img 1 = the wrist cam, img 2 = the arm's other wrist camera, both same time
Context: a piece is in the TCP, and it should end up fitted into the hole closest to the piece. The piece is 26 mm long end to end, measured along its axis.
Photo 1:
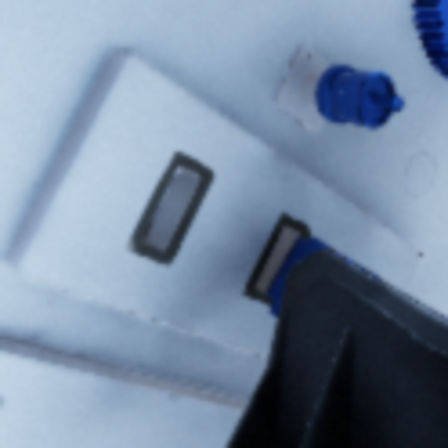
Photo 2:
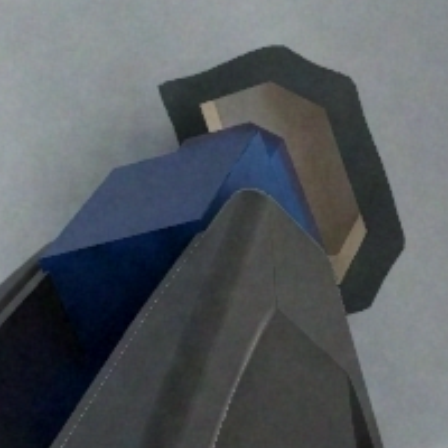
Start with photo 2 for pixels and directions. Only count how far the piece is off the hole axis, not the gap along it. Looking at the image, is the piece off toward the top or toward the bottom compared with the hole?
It's off toward the bottom of the image.

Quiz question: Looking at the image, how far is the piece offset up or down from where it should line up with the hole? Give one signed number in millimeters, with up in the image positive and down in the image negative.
-1.0 mm

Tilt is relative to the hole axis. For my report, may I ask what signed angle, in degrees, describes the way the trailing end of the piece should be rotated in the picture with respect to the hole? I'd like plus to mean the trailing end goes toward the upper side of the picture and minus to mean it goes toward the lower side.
+12°

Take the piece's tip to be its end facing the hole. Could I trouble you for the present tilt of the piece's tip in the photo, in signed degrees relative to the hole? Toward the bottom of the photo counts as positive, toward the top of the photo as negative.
-12°

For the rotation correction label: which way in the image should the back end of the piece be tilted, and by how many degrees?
Right, 11°

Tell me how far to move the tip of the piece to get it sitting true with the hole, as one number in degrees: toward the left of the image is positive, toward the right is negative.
11°

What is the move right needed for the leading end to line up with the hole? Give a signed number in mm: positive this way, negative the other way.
1.9

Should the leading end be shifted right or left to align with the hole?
Right
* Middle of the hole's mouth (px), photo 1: x=282, y=263
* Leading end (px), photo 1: x=293, y=269
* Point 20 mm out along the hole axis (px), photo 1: x=332, y=286
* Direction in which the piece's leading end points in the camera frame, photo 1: [-0.45, -0.31, 0.84]
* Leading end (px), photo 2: x=264, y=220
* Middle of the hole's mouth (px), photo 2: x=290, y=190
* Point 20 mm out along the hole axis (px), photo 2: x=284, y=244
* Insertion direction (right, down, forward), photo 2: [0.15, -0.11, 0.98]
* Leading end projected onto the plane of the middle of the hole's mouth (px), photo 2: x=267, y=201
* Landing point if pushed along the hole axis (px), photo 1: x=276, y=261
